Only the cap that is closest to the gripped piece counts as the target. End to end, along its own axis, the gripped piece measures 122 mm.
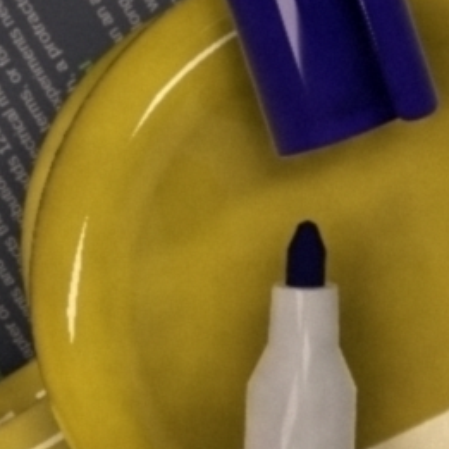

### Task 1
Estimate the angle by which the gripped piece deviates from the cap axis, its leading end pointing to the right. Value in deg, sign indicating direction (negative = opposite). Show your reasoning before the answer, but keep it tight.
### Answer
Leading end at (307, 219)
20 mm back along its center line: (301, 390)
If it were straight, that would be at (361, 382)
The difference has a component of 59.9 px to the left
At about 8.84 px/mm, that's 59.9 / 8.84 = 6.8 mm
Its rear end leans asin(6.8 / 20) = 20° that way, so its leading end points to the right
=> 20
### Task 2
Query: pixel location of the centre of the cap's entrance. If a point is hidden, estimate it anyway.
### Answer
(343, 135)
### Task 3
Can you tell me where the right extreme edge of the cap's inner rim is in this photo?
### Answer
(401, 115)
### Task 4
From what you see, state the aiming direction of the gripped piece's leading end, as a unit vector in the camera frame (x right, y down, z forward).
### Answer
[-0.01, -0.98, -0.22]
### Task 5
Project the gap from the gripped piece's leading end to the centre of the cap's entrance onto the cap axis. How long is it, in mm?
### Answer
7.2 mm
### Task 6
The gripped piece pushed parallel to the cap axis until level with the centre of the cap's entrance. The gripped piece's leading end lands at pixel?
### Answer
(287, 159)
